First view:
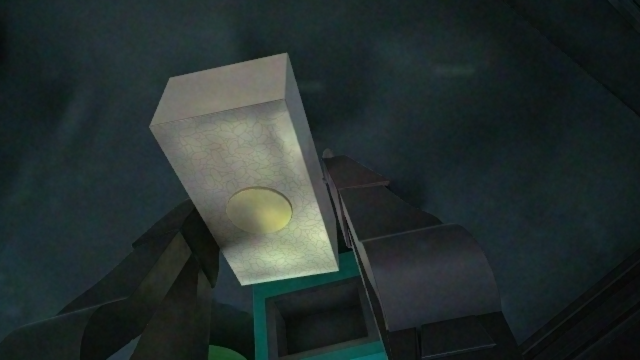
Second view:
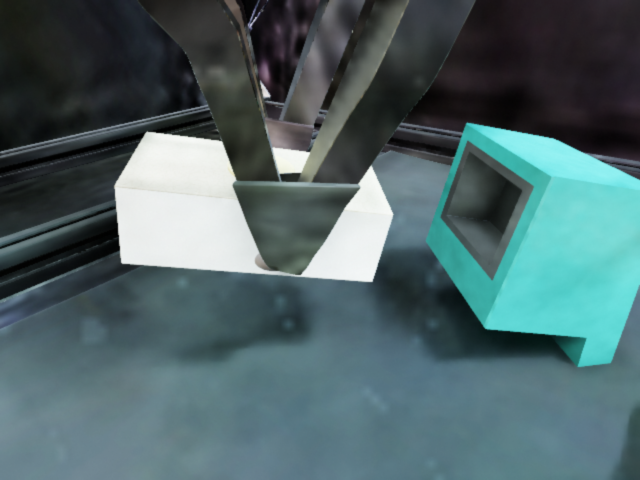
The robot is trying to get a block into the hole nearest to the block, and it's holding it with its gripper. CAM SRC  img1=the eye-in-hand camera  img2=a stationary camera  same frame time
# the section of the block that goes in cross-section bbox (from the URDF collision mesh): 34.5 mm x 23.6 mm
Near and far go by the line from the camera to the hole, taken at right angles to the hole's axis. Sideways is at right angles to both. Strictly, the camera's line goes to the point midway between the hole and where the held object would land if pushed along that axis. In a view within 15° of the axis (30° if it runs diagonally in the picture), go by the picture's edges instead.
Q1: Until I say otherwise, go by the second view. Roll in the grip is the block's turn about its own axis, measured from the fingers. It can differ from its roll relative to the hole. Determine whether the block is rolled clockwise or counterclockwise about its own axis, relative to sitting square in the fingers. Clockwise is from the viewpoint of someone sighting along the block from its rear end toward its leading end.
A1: clockwise
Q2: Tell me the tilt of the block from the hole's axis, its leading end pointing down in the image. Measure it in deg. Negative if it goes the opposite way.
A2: -2
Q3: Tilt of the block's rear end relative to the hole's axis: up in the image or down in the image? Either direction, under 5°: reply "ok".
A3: ok
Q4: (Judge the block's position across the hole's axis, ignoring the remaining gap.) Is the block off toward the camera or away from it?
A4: away
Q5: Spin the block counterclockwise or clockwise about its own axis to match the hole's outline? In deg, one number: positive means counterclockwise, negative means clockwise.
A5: 6
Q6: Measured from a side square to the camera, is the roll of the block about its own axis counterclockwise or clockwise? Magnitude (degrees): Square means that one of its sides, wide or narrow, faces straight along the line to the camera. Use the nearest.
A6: 30° clockwise
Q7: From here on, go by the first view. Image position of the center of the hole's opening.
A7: (318, 318)
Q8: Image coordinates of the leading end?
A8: (290, 251)
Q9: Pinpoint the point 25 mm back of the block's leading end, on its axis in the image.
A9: (270, 204)
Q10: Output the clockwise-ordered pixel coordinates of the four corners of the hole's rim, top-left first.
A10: (274, 301), (355, 281), (368, 336), (278, 357)
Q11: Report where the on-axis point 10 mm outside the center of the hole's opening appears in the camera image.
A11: (313, 305)
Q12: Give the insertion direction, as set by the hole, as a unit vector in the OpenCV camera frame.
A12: [0.21, 0.69, 0.69]
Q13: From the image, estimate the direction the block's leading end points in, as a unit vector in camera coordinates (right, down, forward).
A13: [0.21, 0.71, 0.67]
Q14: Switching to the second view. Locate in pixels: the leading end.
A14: (370, 217)
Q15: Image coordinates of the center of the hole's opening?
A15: (478, 204)
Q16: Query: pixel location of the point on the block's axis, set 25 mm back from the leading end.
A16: (290, 209)
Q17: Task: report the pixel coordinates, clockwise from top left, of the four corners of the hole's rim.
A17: (469, 151), (522, 190), (489, 266), (446, 215)
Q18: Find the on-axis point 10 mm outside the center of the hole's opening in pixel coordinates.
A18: (450, 200)
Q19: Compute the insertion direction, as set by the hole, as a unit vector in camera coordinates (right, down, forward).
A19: [0.97, 0.12, 0.20]
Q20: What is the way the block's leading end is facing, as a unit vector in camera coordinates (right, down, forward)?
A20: [0.98, 0.09, 0.18]
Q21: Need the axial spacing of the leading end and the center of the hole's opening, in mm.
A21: 34.6
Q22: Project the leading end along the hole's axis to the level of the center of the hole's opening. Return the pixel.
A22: (471, 231)
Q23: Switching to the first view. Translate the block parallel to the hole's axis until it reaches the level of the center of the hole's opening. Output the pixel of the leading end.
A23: (311, 300)
